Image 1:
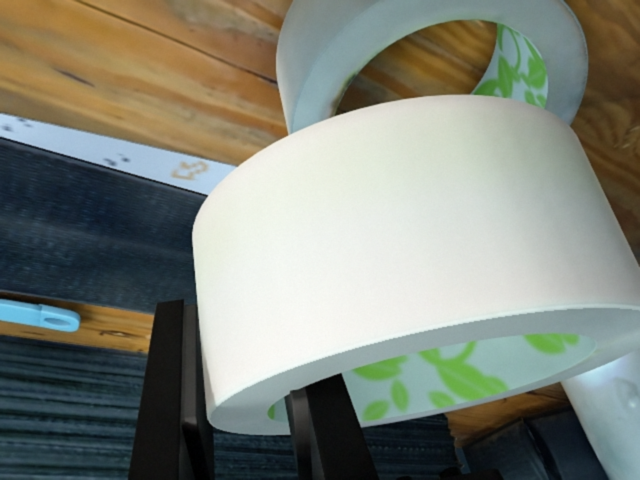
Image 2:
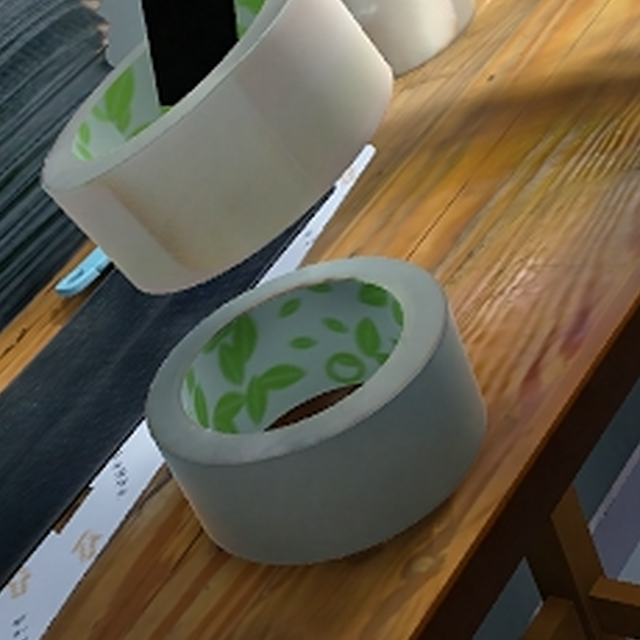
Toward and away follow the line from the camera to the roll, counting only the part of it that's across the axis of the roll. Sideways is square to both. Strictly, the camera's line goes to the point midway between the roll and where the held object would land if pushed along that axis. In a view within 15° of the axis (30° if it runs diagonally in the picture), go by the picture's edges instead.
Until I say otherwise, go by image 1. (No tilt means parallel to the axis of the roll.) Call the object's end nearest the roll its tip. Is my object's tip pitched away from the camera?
No.
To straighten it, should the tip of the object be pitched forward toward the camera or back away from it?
The tip should be pitched back away from the camera.
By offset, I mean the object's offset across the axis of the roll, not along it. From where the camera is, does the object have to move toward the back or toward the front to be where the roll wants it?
back
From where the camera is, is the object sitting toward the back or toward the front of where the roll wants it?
front
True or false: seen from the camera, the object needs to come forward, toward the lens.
False
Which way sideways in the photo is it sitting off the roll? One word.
left
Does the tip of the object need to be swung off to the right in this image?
No.
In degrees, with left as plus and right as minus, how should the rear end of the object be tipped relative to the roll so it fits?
-6°
